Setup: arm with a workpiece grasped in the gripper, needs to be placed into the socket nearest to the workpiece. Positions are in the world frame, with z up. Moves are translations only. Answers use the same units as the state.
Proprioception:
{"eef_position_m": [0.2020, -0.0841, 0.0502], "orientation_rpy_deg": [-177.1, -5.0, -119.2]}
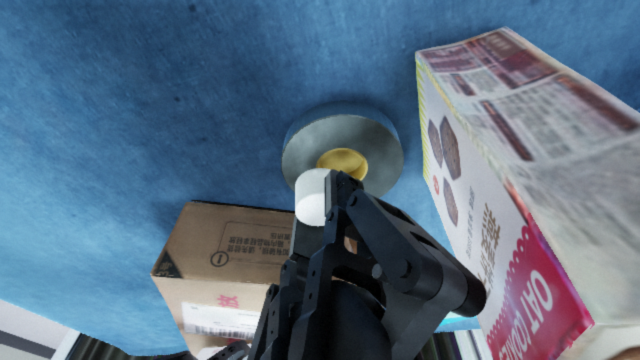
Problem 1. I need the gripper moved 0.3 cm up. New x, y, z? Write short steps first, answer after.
Now at [0.2020, -0.0841, 0.0502]
Move by [0.0000, 0.0000, 0.0030]
x: 0.2020 + 0.0000 = 0.2020
y: -0.0841 + 0.0000 = -0.0841
z: 0.0502 + 0.0030 = 0.0532
Final answer: [0.2020, -0.0841, 0.0532]
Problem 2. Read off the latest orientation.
[-177.1, -5.0, -119.2]
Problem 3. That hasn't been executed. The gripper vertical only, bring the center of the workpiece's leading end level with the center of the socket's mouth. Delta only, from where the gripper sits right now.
[0.0000, 0.0000, -0.0151]
